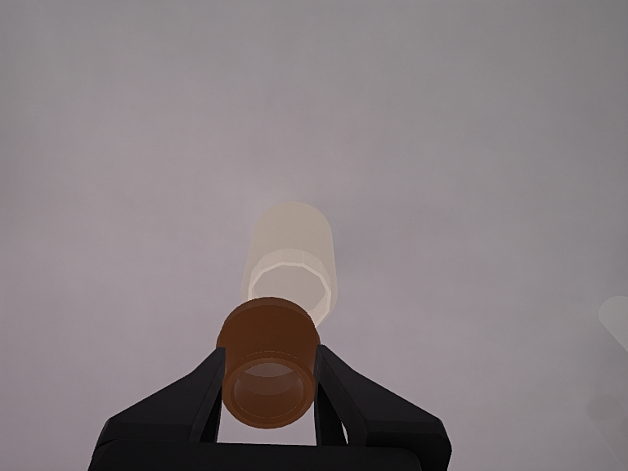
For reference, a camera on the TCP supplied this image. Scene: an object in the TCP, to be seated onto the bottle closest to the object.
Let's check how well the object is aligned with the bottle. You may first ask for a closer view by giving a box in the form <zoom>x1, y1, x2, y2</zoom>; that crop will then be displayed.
<zoom>140, 190, 360, 410</zoom>
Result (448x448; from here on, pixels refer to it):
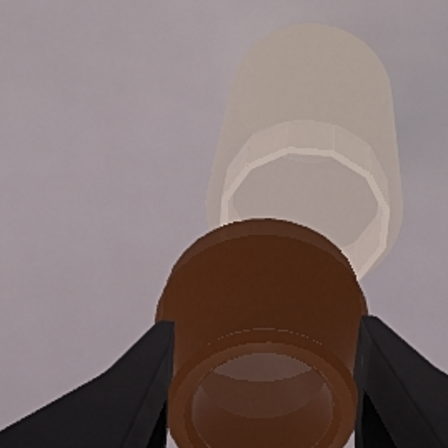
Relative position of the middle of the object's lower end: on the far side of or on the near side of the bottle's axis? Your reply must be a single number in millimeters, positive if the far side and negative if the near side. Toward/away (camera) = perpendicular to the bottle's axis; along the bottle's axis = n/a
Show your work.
Leading end at [262, 302], bottle at [303, 223]
Gap along the axis ≈ 10.5 mm
Pushed straight on, it lands at [265, 273]
Its miss has a component of 52.8 px to the far side
Scale that way ≈ 4.22 px/mm
Offset = 52.8 / 4.22 = 12.5 mm
Answer: +12.5
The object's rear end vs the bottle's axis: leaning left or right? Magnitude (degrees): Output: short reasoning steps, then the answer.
Leading end at [262, 302]
30 mm back along its center line: [262, 402]
If it were straight, that would be at [251, 400]
The difference has a component of 11.5 px right
At about 5.77 px/mm, that's 11.5 / 5.77 = 2.0 mm
Its rear end leans asin(2.0 / 30) = 4° that way, so its leading end points left
Answer: 4° right
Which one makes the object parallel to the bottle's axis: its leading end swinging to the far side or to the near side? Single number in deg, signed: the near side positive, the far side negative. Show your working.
Leading end at [262, 302]
30 mm back along its center line: [262, 402]
If it were straight, that would be at [251, 400]
The difference has a component of 1.2 px to the far side
At about 4.66 px/mm, that's 1.2 / 4.66 = 0.3 mm
Its rear end leans asin(0.3 / 30) = 1° that way, so its leading end points to the near side
Answer: -1
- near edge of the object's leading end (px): [269, 218]
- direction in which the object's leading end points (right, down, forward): [-0.08, -0.41, 0.91]
